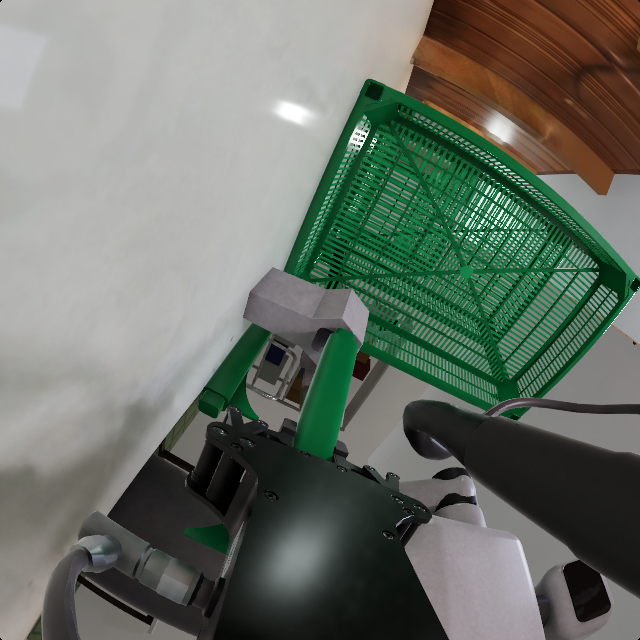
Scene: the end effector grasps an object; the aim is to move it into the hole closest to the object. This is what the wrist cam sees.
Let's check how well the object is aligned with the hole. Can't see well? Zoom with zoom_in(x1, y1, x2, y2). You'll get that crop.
zoom_in(290, 260, 440, 410)
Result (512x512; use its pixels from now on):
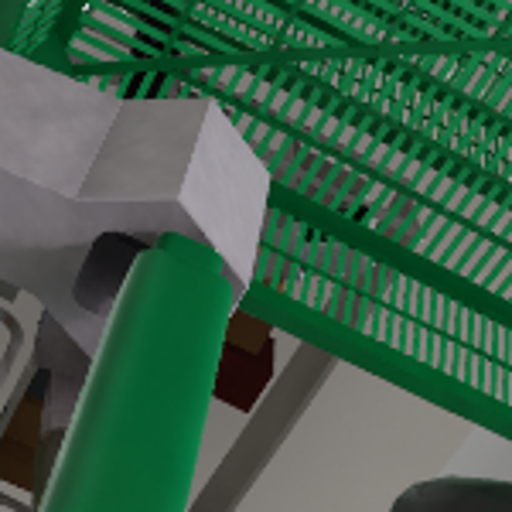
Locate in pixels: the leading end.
[182, 264]
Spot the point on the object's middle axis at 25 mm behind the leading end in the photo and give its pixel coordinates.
[163, 331]
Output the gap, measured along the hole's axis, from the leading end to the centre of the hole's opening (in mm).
2 mm
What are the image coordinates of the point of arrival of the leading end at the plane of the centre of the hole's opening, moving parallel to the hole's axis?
[184, 259]
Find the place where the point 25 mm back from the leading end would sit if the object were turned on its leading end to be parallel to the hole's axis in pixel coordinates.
[162, 330]
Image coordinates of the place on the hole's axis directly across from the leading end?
[130, 291]
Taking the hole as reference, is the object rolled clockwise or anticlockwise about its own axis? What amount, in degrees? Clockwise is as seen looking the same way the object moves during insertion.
anticlockwise, 1°
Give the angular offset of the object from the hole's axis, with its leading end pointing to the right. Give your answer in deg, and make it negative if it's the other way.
0
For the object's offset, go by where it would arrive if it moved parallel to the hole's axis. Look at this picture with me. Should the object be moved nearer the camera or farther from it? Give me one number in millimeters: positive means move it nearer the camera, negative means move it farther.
-12 mm
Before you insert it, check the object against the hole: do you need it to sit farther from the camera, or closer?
Farther
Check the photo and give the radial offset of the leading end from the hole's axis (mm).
16 mm
